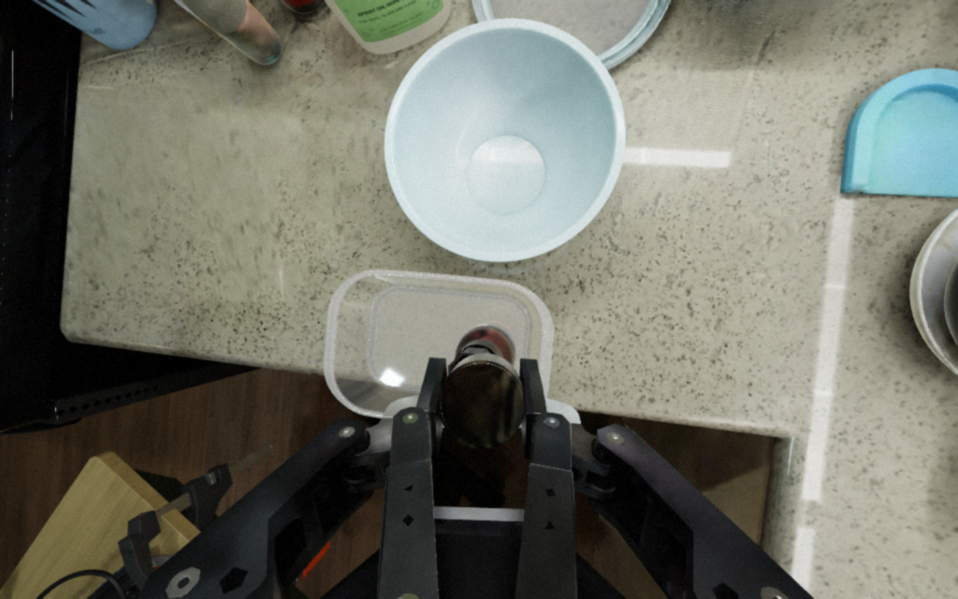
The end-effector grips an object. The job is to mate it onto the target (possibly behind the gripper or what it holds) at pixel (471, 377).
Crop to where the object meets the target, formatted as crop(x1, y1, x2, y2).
crop(420, 310, 560, 450)
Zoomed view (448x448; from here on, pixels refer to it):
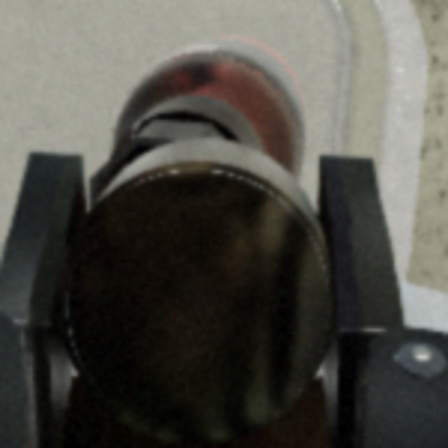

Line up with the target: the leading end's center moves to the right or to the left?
left

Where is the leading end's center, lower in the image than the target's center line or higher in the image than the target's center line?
higher

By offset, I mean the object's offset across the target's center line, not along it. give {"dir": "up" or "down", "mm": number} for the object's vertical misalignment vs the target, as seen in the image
{"dir": "up", "mm": 2.9}

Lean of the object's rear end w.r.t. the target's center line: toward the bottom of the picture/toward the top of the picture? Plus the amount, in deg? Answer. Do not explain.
2° up

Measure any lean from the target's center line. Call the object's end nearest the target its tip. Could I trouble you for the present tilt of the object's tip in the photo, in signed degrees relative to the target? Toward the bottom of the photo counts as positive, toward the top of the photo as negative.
+2°

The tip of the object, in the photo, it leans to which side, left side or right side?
left

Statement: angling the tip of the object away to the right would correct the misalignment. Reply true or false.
true

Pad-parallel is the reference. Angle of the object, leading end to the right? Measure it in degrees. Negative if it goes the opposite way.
1
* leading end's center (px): (204, 260)
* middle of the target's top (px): (163, 214)
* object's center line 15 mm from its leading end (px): (200, 285)
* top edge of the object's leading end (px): (204, 137)
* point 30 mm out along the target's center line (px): (134, 258)
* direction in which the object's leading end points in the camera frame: [0.04, 0.03, 1.00]

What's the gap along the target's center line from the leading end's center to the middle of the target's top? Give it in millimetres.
Unclear from nearly end-on: about 35 to 57 mm. A look from the side would help.
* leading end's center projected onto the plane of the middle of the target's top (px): (230, 199)
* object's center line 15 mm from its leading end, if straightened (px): (191, 290)
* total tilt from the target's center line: 5°
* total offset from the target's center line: 12.1 mm
